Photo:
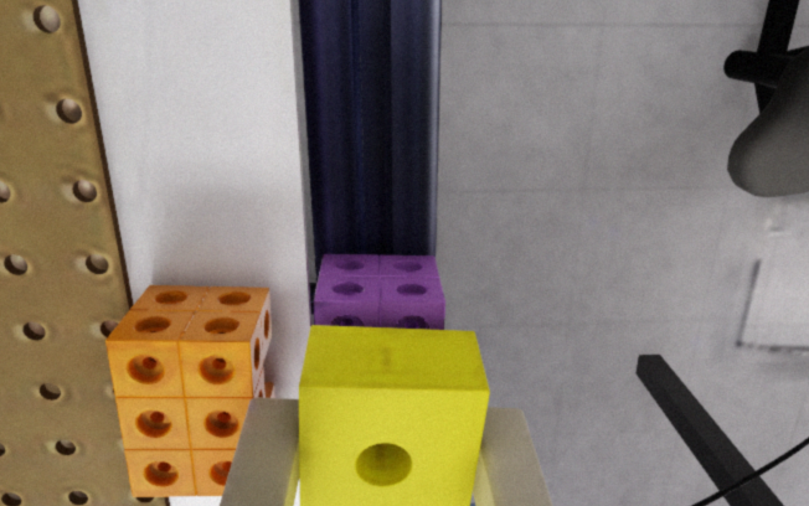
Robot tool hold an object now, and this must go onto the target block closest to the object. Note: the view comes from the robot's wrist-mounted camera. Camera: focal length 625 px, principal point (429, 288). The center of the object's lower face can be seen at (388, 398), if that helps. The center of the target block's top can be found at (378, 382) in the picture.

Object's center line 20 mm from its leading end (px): (389, 440)
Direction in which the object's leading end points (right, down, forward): [-0.07, -0.46, 0.88]
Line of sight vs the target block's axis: 33 deg
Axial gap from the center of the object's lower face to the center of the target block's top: 8.6 mm
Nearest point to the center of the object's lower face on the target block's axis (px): (378, 397)
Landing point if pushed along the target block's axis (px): (388, 383)
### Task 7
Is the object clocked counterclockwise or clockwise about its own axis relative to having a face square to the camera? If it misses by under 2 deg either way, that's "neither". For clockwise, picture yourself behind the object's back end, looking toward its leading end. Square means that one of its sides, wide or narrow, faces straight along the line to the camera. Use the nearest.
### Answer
Clockwise
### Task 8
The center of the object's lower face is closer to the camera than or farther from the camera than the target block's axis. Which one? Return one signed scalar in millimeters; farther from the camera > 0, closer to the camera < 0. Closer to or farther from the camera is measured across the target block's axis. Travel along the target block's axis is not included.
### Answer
0.2
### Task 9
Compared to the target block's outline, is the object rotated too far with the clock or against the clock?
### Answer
with
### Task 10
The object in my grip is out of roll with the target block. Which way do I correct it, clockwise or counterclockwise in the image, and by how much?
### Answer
Counterclockwise, by 2°.
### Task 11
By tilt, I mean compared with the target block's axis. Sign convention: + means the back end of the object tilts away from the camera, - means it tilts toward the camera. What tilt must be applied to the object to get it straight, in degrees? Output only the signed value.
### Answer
-3
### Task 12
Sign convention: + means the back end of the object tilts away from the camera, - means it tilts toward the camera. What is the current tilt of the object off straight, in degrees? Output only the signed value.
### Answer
+3
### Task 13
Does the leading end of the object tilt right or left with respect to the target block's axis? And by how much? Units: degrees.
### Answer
1 deg right
